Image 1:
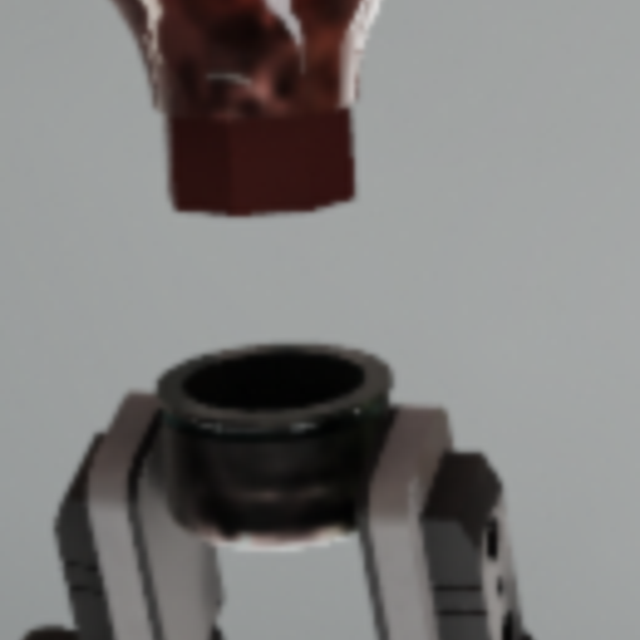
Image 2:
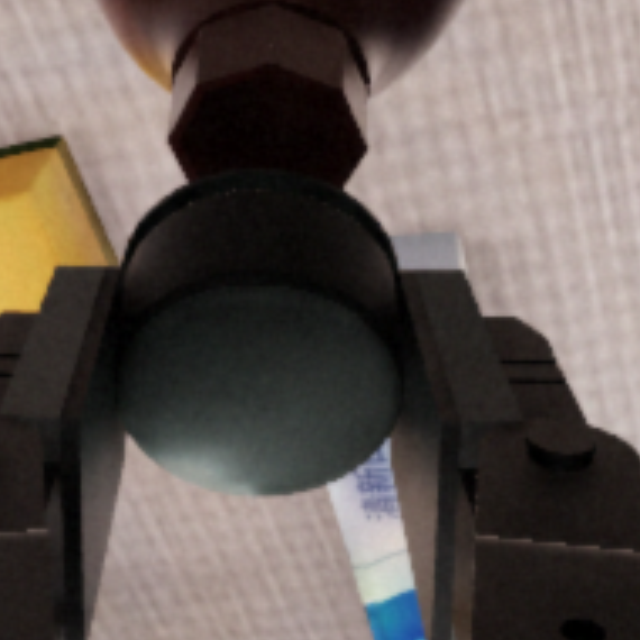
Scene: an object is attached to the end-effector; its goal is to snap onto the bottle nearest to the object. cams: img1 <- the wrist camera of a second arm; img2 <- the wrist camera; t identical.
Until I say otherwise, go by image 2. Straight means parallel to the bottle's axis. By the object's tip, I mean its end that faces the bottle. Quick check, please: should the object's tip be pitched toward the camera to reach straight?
Yes
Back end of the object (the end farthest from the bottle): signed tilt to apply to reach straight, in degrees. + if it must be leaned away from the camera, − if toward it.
5°
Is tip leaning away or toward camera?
away
